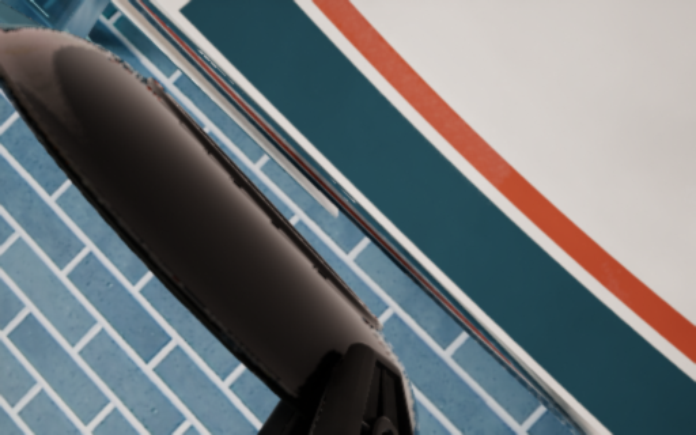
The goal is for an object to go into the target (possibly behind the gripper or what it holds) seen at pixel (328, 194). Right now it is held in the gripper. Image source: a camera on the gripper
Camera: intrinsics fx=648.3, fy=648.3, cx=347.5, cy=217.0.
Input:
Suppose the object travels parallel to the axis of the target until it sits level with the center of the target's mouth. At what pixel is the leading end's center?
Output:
[304, 170]
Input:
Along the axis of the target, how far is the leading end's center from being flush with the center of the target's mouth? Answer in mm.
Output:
13 mm
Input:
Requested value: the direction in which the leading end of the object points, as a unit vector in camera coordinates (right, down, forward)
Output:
[0.73, -0.68, 0.06]
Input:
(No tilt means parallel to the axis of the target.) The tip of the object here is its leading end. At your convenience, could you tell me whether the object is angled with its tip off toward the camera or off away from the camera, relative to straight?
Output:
Away
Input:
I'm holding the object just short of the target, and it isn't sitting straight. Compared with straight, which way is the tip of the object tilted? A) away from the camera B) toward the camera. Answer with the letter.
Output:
A
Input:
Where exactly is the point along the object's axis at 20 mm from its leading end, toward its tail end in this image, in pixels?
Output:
[216, 254]
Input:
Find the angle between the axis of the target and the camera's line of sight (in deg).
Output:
89°
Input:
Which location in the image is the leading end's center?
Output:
[271, 204]
